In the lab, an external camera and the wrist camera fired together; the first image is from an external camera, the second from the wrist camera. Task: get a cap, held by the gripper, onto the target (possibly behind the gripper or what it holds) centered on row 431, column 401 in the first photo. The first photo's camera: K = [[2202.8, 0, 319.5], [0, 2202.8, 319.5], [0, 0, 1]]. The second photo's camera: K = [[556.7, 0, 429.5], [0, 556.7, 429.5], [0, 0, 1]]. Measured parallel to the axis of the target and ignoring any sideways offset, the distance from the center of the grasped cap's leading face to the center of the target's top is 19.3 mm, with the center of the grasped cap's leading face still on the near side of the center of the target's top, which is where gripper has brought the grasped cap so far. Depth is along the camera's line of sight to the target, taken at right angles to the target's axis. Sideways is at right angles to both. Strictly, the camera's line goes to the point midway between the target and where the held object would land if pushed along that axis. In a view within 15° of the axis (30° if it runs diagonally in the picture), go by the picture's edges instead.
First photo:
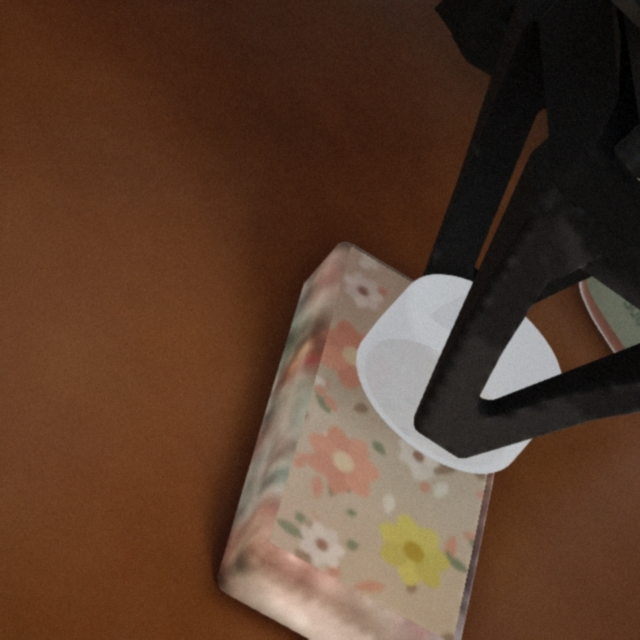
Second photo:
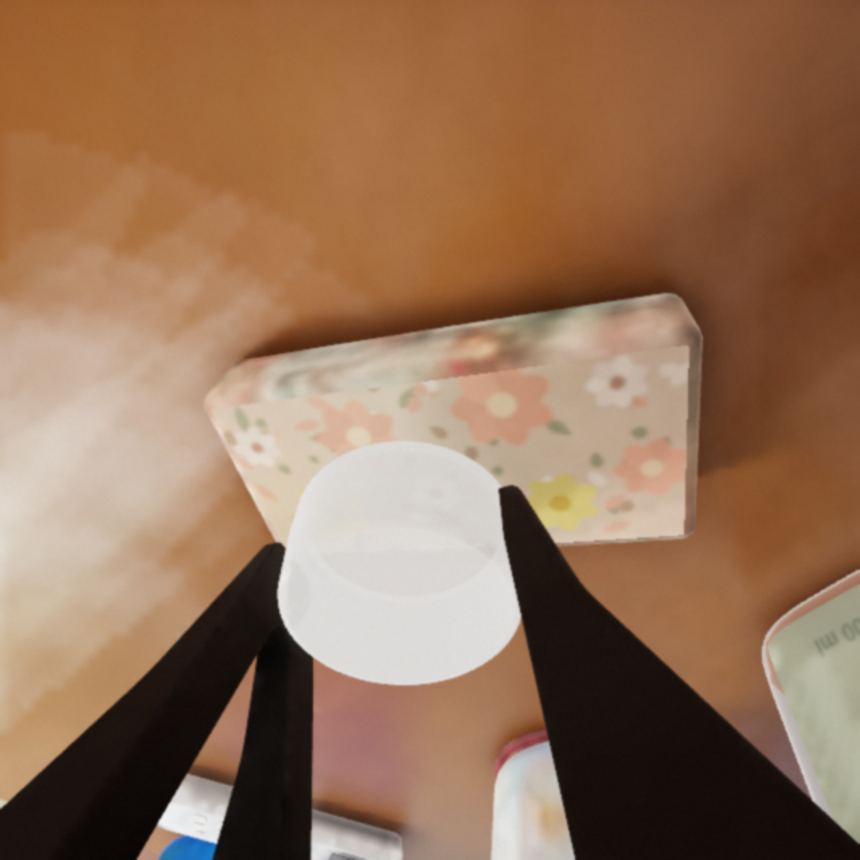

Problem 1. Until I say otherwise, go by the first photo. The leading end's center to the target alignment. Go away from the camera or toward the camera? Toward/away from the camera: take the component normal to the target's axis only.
Away
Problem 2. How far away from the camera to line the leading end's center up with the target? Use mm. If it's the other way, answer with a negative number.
6.5
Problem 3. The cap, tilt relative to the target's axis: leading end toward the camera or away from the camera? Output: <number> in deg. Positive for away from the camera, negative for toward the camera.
-7
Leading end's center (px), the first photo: x=436, y=401
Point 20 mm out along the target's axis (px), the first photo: x=448, y=384
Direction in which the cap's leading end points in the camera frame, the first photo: [-0.51, 0.68, 0.53]
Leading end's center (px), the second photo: x=405, y=530
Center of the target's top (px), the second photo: x=449, y=473
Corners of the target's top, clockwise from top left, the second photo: x=202, y=405, x=697, y=333, x=693, y=540, x=287, y=564
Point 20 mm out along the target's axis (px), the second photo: x=437, y=536
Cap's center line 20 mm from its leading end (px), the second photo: x=400, y=609
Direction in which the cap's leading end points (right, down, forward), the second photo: [0.01, -0.53, 0.85]
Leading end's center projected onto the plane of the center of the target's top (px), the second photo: x=421, y=470
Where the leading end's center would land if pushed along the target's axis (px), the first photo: x=391, y=446
